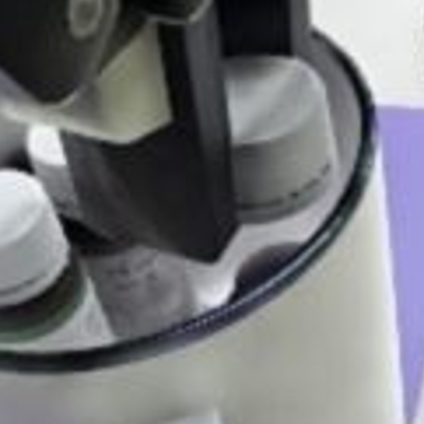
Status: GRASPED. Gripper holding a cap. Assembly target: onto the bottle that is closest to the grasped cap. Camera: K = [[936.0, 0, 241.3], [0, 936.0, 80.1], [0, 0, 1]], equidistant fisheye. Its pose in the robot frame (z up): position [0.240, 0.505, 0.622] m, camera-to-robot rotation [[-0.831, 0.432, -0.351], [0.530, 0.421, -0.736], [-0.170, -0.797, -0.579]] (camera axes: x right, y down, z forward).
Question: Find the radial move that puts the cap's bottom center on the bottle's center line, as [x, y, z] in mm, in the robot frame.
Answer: [-0.4, 0.1, 0.0]
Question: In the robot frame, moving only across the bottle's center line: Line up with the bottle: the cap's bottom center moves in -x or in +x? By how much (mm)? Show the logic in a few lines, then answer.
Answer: Move right ≈ 0.4 mm, along [-0.90, 0.43, 0.00]
Move away from the camera ≈ 0.0 mm, along [-0.43, -0.90, 0.00]
x: 0.4 × -0.9 + 0.0 × -0.43 = -0.4 mm
Answer: 0.4 mm -x
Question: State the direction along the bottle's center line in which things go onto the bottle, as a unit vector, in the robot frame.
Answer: [0.00, 0.00, -1.00]
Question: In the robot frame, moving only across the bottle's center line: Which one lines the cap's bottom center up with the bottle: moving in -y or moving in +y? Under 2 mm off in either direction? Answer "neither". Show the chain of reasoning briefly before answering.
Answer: Move right ≈ 0.4 mm, along [-0.90, 0.43, 0.00]
Move away from the camera ≈ 0.0 mm, along [-0.43, -0.90, 0.00]
y: 0.4 × 0.43 + 0.0 × -0.9 = 0.2 mm
Answer: neither
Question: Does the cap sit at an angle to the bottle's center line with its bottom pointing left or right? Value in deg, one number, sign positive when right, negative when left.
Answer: 0
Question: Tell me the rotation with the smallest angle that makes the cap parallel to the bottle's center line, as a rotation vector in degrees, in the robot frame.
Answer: [-2, 1, 0]
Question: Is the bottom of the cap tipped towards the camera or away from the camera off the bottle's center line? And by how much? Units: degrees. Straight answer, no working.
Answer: 3° towards
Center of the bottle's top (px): [285, 278]
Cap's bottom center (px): [259, 174]
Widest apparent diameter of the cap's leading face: 156 px
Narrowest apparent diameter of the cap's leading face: 97 px
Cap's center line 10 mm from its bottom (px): [247, 116]
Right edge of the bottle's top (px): [336, 267]
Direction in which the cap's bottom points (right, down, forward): [0.18, 0.82, 0.54]
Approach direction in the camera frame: [0.17, 0.80, 0.58]
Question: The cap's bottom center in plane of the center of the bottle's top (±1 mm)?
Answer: No
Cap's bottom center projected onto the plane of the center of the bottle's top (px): [282, 279]
